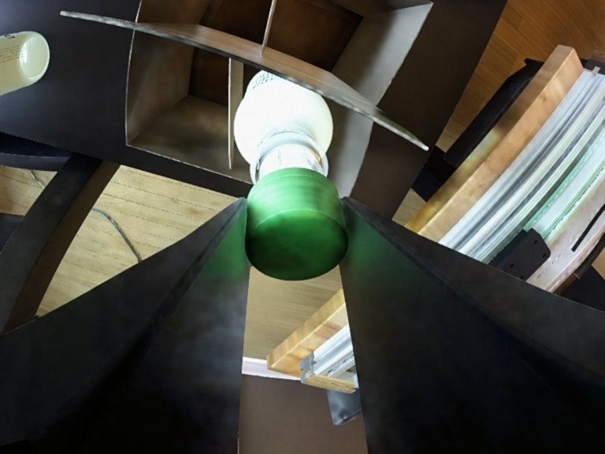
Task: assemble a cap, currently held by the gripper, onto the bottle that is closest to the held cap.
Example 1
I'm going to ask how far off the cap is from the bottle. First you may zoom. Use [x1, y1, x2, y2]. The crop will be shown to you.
[230, 130, 390, 290]
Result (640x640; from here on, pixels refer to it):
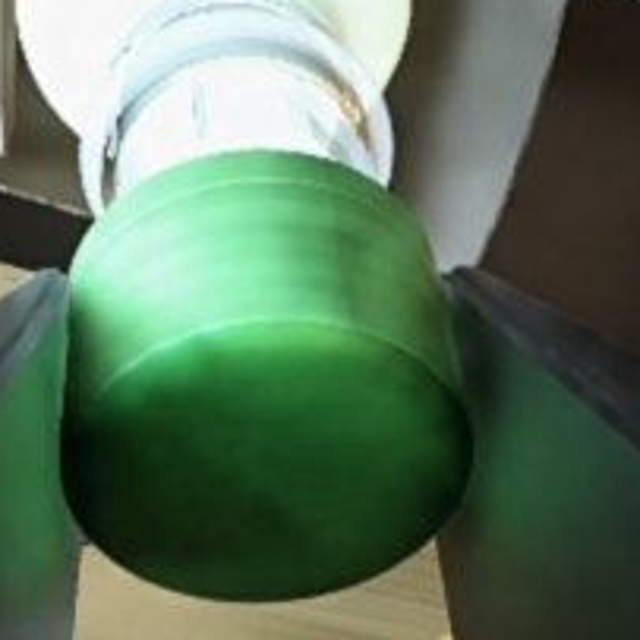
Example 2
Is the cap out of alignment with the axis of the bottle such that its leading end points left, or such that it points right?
Right
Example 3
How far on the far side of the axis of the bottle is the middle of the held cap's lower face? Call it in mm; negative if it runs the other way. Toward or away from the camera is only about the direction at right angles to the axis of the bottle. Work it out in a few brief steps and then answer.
Leading end at x=253, y=305, bottle at x=252, y=262
Gap along the axis ≈ 4.8 mm
Pushed straight on, it lands at x=249, y=271
Its miss has a component of 8.7 px away from the camera
Scale that way ≈ 12.2 px/mm
Offset = 8.7 / 12.2 = 0.7 mm
=> 0.7
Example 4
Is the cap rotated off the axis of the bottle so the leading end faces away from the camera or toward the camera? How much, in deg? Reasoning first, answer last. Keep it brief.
Leading end at x=253, y=305
10 mm back along its center line: x=262, y=406
If it were straight, that would be at x=265, y=387
The difference has a component of 19.7 px away from the camera
At about 13.18 px/mm, that's 19.7 / 13.18 = 1.5 mm
Its back end leans asin(1.5 / 10) = 9° that way, so its leading end points toward the camera
=> Toward, 9 degrees
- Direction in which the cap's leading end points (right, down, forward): [-0.08, -0.68, 0.73]
